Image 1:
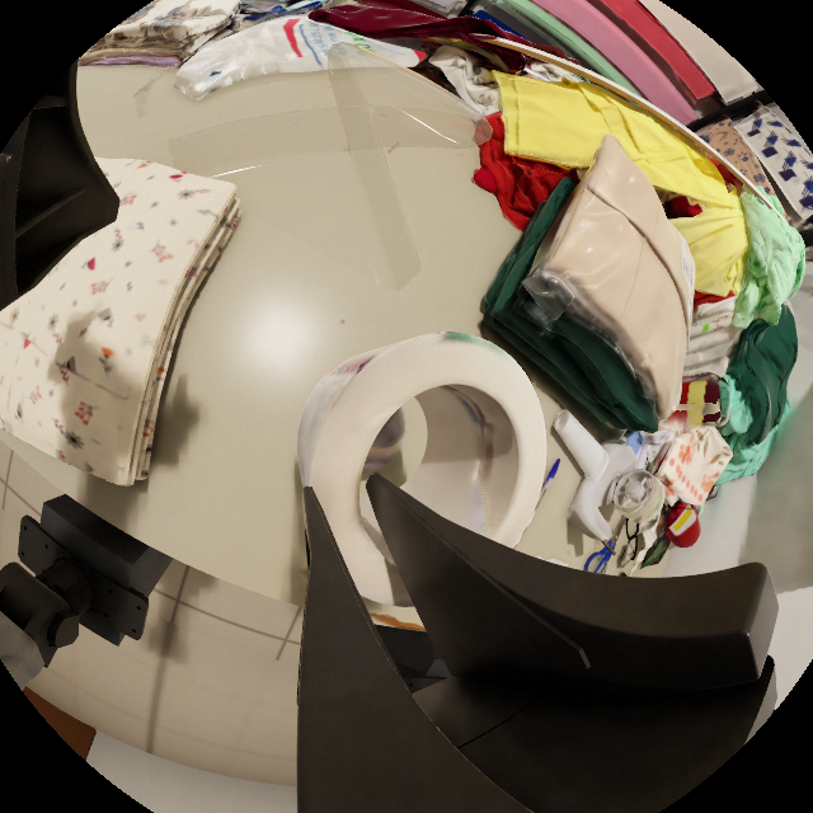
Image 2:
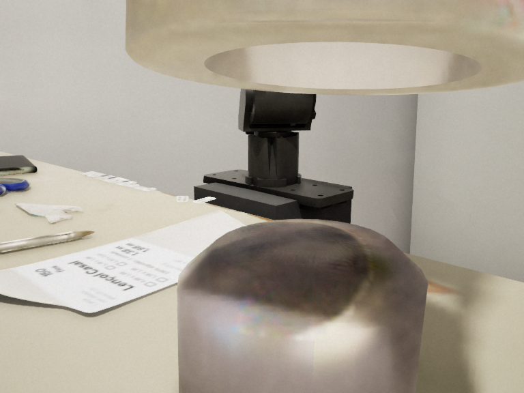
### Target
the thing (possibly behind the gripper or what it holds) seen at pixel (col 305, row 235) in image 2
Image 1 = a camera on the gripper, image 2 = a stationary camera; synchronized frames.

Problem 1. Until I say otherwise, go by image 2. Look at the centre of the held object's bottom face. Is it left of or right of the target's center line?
right
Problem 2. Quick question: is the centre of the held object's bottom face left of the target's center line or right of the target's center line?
right
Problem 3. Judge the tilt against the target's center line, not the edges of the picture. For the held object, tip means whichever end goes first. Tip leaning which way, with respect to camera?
Toward the camera.
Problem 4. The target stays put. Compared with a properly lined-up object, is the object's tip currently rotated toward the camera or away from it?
The tip is rotated 7° toward the camera.
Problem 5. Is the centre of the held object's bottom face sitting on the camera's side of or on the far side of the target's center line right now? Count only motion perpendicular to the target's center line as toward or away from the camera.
far side
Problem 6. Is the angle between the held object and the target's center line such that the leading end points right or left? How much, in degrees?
left, 1°
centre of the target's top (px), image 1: (369, 427)
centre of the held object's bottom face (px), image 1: (378, 440)
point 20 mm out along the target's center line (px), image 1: (376, 427)
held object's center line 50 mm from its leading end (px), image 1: (406, 457)
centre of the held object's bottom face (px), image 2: (339, 72)
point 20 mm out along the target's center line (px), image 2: (307, 168)
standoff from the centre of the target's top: 47 mm
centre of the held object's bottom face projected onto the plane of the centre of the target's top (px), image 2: (333, 230)
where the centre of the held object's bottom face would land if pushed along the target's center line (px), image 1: (361, 436)
